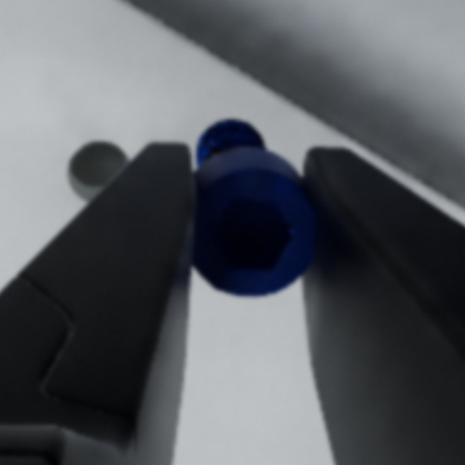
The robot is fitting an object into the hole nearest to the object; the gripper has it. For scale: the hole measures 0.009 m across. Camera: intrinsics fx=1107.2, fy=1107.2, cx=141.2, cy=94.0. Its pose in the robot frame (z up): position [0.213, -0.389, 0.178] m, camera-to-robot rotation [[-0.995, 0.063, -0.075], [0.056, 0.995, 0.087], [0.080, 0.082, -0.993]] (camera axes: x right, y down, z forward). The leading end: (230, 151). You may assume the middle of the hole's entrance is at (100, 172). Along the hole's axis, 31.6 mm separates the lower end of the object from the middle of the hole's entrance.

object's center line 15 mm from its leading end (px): (240, 190)
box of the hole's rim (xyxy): [69, 141, 131, 203]
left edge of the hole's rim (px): (68, 172)
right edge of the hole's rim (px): (131, 172)
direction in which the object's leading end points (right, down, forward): [0.01, -0.22, 0.98]
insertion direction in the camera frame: [-0.08, -0.08, 0.99]
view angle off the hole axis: 9 degrees
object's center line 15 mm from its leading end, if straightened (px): (253, 170)
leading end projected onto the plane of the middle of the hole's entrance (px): (195, 122)
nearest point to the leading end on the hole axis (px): (112, 214)

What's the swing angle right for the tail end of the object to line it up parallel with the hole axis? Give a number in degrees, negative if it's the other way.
5

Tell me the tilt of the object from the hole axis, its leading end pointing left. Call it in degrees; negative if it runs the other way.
-5

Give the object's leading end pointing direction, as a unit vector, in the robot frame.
[-0.09, -0.13, -0.99]

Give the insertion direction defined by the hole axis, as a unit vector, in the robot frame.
[0.00, 0.00, -1.00]

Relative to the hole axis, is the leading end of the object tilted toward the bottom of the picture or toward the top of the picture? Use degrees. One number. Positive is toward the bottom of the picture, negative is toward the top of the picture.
-8

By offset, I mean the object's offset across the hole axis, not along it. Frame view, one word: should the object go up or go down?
down

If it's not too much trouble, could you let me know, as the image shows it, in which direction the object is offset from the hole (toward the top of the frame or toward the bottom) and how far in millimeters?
Toward the top of the frame, 7.2 mm

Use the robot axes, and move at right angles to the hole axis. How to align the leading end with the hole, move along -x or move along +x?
+x
